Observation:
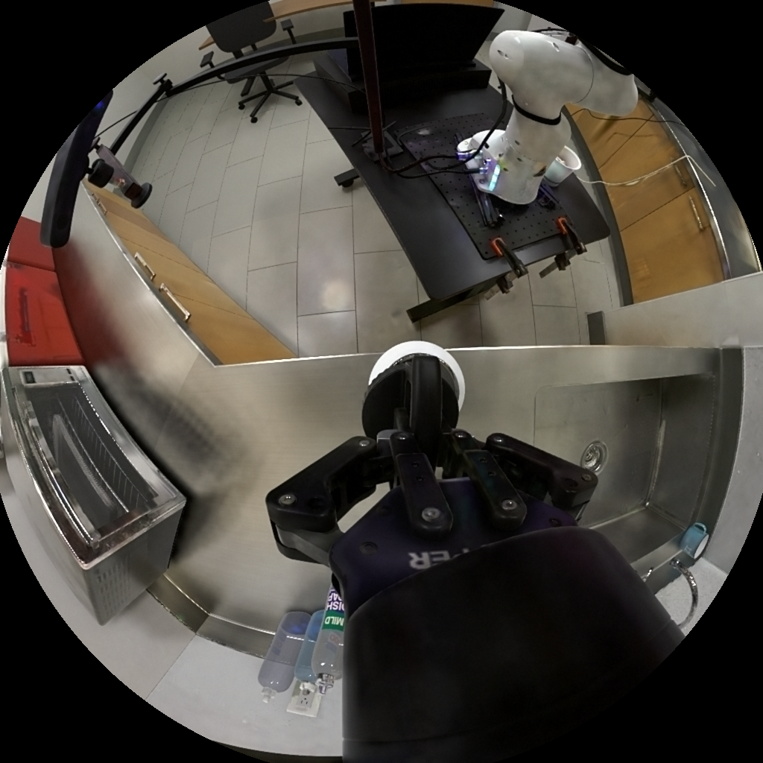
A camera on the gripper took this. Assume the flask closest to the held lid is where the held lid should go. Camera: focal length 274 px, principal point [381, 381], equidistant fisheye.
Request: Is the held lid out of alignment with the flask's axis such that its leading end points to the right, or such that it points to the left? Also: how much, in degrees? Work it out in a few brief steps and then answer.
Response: Leading end at [407, 408]
50 mm back along its center line: [421, 433]
If it were straight, that would be at [410, 420]
The difference has a component of 11.0 px to the right
At about 1.71 px/mm, that's 11.0 / 1.71 = 6.4 mm
Its back end leans asin(6.4 / 50) = 7° that way, so its leading end points to the left
Final answer: left, 7 degrees

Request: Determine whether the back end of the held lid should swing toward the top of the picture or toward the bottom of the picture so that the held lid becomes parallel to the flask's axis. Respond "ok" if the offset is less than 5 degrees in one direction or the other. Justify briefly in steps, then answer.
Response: Leading end at [407, 408]
50 mm back along its center line: [421, 433]
If it were straight, that would be at [410, 420]
The difference has a component of 13.4 px toward the bottom of the picture
At about 1.68 px/mm, that's 13.4 / 1.68 = 8.0 mm
Its back end leans asin(8.0 / 50) = 9° that way, so its leading end points toward the top of the picture
Final answer: up

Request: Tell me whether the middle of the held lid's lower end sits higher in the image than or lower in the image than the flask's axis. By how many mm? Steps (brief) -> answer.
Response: Leading end at [407, 408], flask at [420, 393]
Gap along the axis ≈ 8.2 mm
Pushed straight on, it lands at [407, 406]
Its miss has a component of 13.1 px toward the bottom of the picture
Scale that way ≈ 1.27 px/mm
Offset = 13.1 / 1.27 = 10.3 mm
Final answer: lower, 10.3 mm

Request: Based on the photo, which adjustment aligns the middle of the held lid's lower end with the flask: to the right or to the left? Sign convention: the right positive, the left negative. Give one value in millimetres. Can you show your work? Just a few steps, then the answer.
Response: Leading end at [407, 408], flask at [420, 393]
Gap along the axis ≈ 8.2 mm
Pushed straight on, it lands at [407, 406]
Its miss has a component of 13.5 px to the left
Scale that way ≈ 1.27 px/mm
Offset = 13.5 / 1.27 = 10.6 mm
Final answer: 10.6

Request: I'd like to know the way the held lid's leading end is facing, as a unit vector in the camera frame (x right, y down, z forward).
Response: [-0.07, -0.21, 0.98]

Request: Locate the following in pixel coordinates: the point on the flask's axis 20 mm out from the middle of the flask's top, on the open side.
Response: [423, 395]

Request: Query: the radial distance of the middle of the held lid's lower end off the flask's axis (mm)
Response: 14.9 mm
